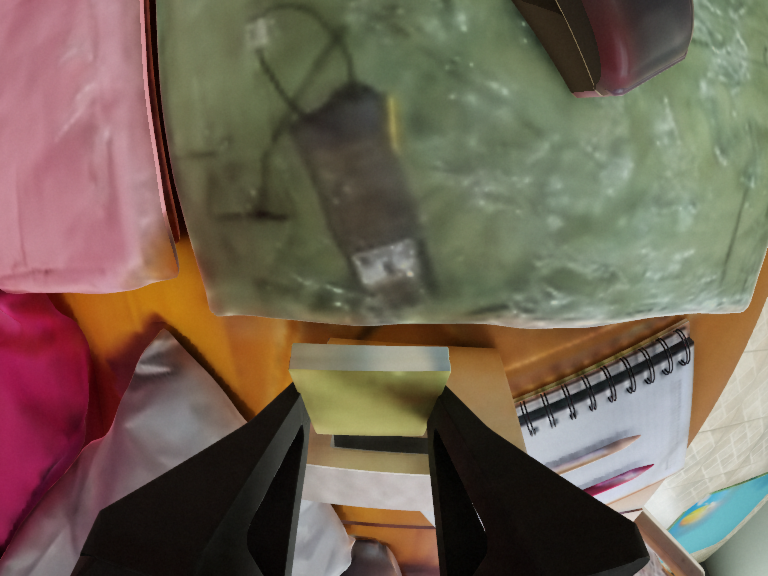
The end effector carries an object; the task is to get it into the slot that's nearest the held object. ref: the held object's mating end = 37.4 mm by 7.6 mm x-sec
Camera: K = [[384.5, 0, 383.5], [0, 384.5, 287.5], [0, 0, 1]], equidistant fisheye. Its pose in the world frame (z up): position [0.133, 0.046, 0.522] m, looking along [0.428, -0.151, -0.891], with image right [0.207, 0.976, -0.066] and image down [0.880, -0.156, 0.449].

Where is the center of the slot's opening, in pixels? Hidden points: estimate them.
(382, 443)
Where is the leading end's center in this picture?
(369, 426)
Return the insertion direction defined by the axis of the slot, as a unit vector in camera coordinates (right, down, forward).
[-0.04, 0.89, 0.45]
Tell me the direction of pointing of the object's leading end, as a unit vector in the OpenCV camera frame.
[-0.03, 0.62, 0.78]
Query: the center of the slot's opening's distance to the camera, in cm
14.8 cm
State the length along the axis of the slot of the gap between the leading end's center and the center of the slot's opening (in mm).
13 mm
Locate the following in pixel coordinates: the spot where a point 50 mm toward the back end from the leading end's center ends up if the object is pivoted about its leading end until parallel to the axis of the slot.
(373, 301)
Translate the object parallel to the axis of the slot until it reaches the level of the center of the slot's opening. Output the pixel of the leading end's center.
(369, 448)
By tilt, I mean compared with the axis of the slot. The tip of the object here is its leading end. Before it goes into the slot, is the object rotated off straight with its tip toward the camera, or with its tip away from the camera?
It's rotated with its tip away from the camera.
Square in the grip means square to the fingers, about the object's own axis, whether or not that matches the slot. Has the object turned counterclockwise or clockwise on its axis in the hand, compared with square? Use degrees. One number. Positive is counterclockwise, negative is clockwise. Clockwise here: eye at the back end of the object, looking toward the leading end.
0
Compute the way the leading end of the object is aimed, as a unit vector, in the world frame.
[0.87, -0.25, -0.42]
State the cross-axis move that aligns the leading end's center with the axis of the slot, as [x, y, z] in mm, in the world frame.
[1.1, 4.4, -3.1]
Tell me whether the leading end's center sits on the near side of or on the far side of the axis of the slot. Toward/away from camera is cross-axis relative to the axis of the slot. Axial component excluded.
Near side
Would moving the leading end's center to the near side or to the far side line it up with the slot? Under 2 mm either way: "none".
Far side
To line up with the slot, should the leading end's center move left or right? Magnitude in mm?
Right, 5 mm
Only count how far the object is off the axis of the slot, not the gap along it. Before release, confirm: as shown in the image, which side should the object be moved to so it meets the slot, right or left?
Right
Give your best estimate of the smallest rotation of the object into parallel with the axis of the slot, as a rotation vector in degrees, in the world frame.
[-6, -24, 1]
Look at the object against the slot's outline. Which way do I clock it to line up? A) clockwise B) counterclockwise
A
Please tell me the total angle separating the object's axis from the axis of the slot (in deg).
25°
